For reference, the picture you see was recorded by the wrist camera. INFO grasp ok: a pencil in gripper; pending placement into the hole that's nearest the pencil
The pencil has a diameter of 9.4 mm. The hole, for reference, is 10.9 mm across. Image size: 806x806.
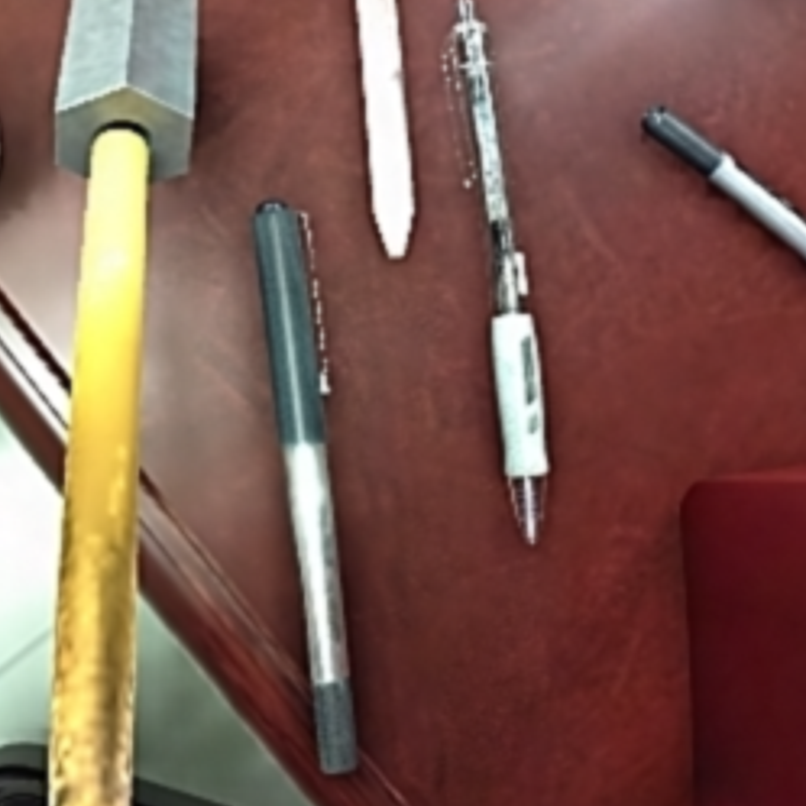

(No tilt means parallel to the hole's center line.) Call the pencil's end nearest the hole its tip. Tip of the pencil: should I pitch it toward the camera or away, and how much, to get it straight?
Toward, 9°
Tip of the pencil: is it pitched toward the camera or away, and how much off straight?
Away, 9°
